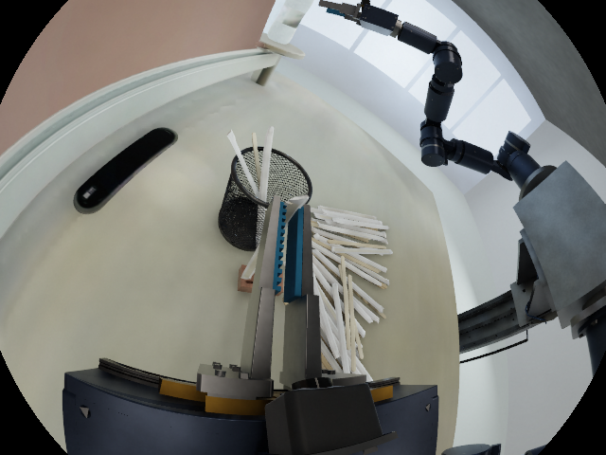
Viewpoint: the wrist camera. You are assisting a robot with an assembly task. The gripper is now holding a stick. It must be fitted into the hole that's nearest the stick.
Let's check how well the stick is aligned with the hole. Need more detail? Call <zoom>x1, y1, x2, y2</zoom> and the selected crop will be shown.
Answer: <zoom>180, 230, 280, 330</zoom>
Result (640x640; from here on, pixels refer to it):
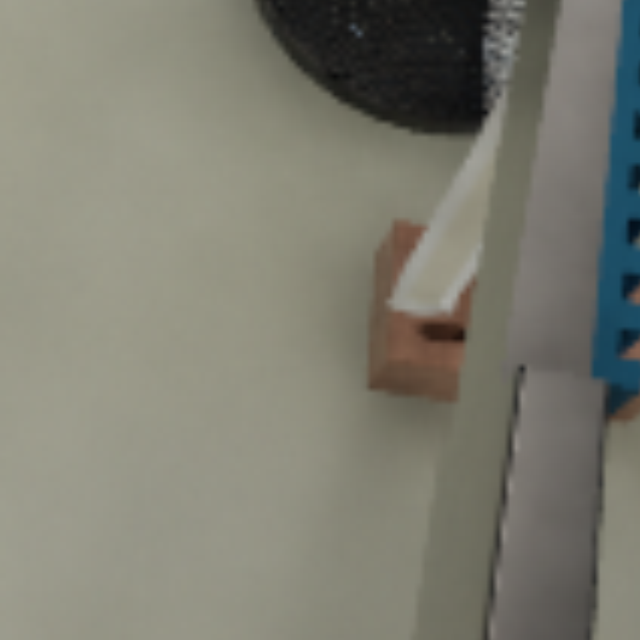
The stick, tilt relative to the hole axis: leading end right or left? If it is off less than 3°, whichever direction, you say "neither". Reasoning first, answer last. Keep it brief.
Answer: Leading end at (418, 308)
50 mm back along its center line: (480, 209)
If it were straight, that would be at (511, 180)
The difference has a component of 26.3 px left
At about 7.21 px/mm, that's 26.3 / 7.21 = 3.6 mm
Its tail end leans asin(3.6 / 50) = 4° that way, so its leading end points right
Final answer: right
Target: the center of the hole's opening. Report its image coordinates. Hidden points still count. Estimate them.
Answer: (444, 332)
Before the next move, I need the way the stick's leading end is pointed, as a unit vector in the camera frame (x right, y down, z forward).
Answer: [-0.39, 0.46, 0.80]
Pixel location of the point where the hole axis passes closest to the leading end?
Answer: (459, 313)
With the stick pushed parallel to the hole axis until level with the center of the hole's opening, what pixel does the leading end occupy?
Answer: (404, 327)
